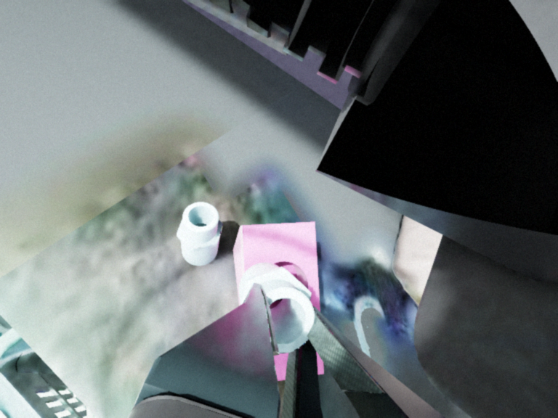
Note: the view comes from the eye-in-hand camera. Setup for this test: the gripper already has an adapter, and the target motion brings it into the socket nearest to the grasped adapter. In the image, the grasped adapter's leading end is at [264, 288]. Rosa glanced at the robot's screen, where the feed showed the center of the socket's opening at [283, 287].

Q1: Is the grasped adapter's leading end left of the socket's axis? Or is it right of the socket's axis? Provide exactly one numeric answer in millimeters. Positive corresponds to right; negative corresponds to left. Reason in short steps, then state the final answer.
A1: Leading end at [264, 288], socket at [283, 287]
Gap along the axis ≈ 1.7 mm
Pushed straight in, it lands at [264, 287]
Its miss has a component of 19.2 px left
Scale that way ≈ 1.6 px/mm
Offset = 19.2 / 1.6 = 12.0 mm
So: -12.0
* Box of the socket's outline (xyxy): [257, 261, 308, 313]
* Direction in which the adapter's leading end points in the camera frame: [-0.18, 0.08, 0.98]
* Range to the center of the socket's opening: 17.5 cm
